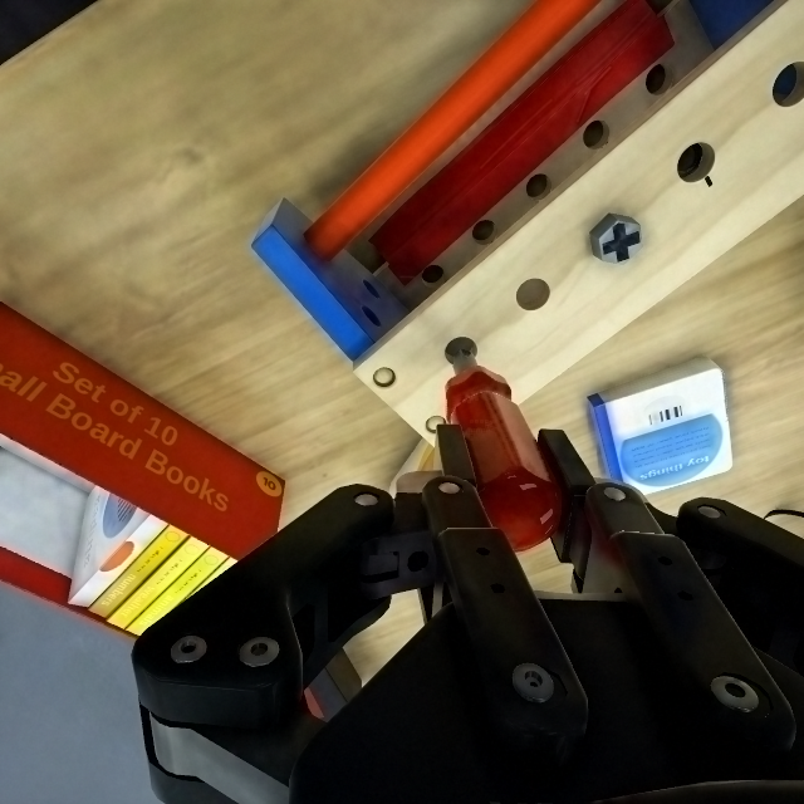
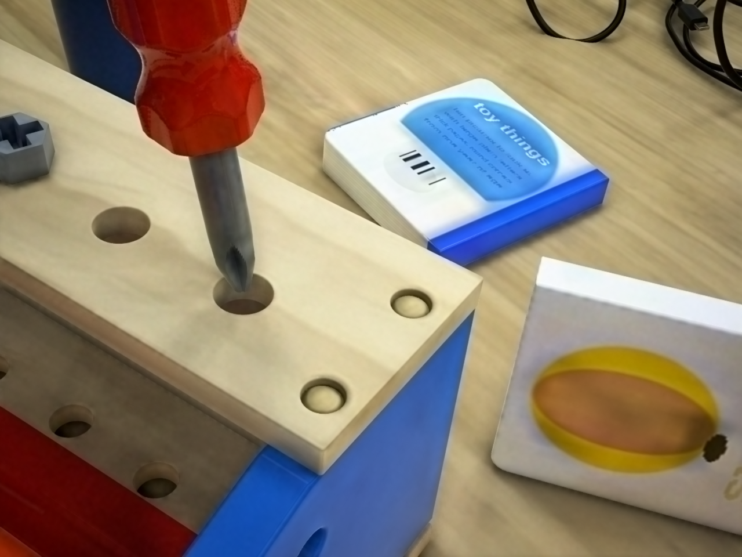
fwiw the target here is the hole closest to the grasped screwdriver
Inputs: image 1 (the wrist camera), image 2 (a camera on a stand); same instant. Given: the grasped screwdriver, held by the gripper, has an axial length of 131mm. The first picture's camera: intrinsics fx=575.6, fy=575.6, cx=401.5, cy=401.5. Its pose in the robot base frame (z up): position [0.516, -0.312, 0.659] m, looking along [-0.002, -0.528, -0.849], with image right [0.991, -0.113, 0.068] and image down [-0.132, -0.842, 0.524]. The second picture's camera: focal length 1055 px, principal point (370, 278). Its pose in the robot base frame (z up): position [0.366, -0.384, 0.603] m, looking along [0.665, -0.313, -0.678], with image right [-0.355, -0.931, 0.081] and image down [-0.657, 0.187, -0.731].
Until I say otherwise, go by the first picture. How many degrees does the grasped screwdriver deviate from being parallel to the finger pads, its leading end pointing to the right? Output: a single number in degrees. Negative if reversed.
-1

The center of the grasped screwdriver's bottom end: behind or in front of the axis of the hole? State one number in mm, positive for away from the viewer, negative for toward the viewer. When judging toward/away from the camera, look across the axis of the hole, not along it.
-1

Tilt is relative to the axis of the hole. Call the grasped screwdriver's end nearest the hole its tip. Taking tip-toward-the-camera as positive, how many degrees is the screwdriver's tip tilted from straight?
-9 degrees
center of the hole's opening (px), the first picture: (461, 351)
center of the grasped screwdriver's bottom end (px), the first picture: (460, 353)
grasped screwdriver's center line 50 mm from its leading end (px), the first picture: (474, 394)
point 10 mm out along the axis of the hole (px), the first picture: (464, 361)
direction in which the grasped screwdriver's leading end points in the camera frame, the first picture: [-0.01, -0.39, 0.92]
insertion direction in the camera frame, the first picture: [-0.07, -0.52, 0.85]
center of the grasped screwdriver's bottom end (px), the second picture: (242, 287)
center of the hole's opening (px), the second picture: (243, 292)
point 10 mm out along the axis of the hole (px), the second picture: (243, 262)
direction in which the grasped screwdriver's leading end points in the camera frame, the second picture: [0.06, 0.67, 0.74]
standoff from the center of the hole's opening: 2 mm
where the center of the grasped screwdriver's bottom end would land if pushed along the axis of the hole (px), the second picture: (242, 294)
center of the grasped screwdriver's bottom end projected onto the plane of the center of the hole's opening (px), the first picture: (460, 350)
